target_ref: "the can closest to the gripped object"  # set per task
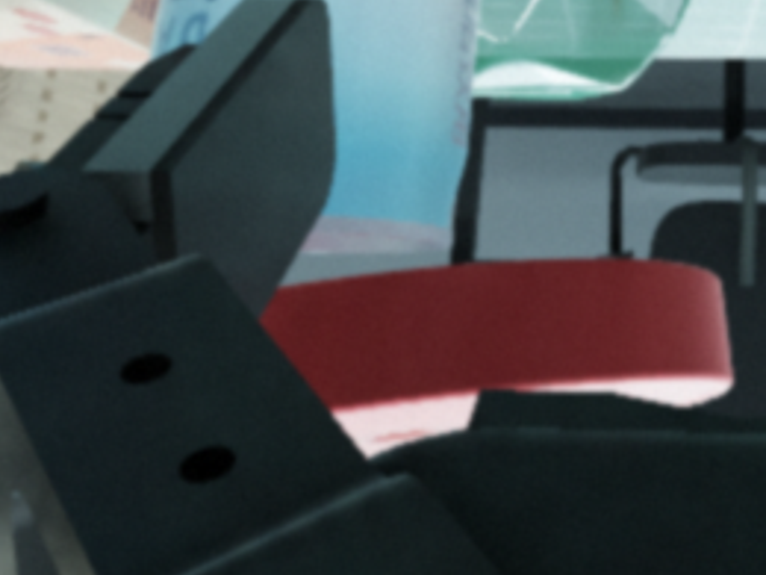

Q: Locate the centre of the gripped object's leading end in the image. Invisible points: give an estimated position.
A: (398,328)

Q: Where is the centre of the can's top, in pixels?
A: (293,243)

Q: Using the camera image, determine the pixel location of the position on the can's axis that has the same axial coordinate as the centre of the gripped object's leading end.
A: (282,328)

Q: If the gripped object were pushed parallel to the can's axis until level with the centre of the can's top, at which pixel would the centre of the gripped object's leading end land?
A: (407,239)

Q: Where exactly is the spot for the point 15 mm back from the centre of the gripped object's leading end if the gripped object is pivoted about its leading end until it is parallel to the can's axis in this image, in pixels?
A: (386,439)

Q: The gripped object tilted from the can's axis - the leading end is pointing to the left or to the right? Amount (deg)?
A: left, 7 degrees

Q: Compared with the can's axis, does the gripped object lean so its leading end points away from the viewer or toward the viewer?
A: away

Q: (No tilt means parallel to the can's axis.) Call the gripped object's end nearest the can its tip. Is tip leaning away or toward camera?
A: away

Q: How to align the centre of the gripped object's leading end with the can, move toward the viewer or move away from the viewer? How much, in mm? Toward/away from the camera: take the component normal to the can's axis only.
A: Hard to tell from this view: somewhere between 7 mm away and 35 mm away. I'd look again from closer, or from another side.
